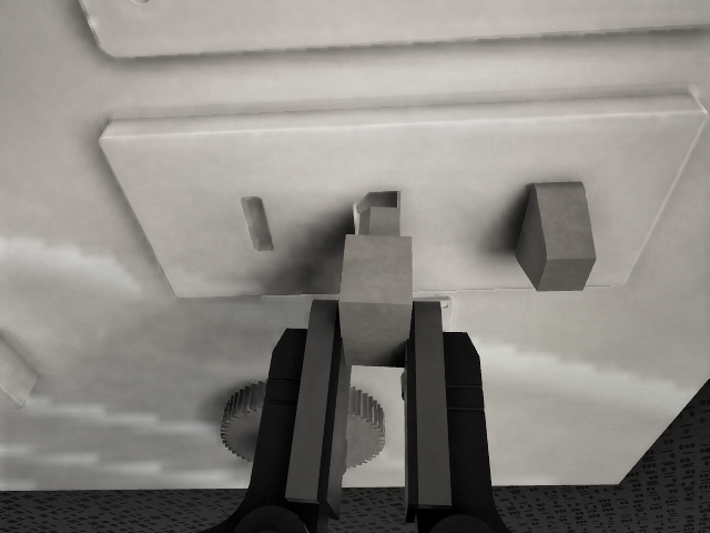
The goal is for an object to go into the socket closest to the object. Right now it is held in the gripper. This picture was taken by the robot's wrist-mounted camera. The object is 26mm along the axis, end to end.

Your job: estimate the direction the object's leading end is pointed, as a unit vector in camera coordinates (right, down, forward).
[0.06, -0.76, 0.65]

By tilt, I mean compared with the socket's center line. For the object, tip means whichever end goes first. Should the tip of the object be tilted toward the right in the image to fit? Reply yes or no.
no

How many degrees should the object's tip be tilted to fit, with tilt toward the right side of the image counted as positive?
-3°

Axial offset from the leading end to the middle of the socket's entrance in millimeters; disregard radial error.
5.8 mm

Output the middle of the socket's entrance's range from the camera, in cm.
11.7 cm

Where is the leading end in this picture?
(379, 235)

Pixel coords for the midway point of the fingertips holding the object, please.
(376, 352)

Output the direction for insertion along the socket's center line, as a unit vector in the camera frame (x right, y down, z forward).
[0.01, -0.74, 0.68]

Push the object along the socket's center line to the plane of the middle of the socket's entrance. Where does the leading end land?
(379, 217)

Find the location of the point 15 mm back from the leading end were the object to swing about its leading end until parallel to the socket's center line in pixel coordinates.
(381, 289)

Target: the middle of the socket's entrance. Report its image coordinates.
(377, 224)

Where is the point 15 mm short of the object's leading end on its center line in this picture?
(377, 290)

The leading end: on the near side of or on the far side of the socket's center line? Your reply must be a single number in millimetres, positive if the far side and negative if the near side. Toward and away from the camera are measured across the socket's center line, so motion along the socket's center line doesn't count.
-2.2

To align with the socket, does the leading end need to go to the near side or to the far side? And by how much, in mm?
far side, 2.2 mm

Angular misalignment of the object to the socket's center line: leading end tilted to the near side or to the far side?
near side

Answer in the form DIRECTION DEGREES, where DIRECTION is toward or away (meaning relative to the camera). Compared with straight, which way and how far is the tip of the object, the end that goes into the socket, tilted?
toward 2

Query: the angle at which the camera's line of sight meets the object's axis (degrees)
46°
